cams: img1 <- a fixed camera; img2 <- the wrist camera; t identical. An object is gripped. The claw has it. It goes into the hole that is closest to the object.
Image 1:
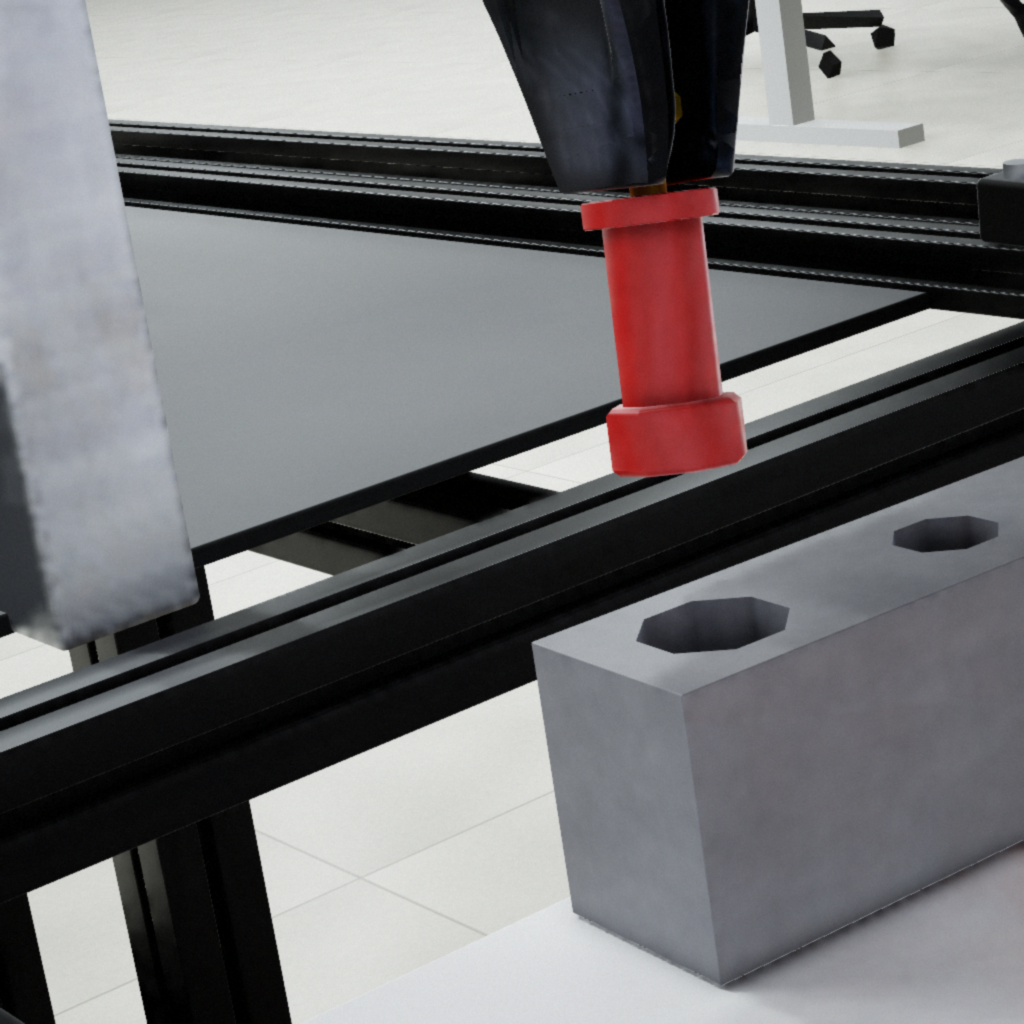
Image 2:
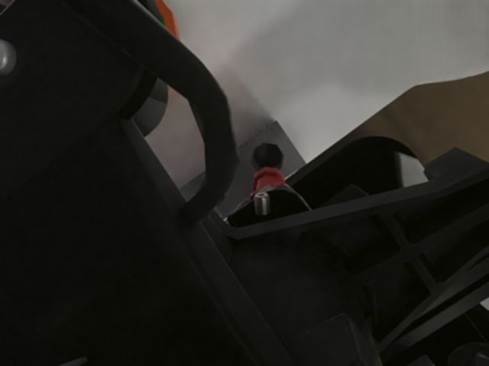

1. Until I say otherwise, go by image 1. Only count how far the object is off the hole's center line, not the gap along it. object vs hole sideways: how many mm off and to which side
1.6 mm, left
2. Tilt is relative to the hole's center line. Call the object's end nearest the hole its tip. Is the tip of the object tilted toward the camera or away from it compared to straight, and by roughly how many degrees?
Toward the camera, 10.7°
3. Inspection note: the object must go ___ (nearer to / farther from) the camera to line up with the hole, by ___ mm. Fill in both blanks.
Nearer to, 12.2 mm
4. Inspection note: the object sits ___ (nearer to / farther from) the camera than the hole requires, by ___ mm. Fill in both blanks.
Farther from, 12.2 mm
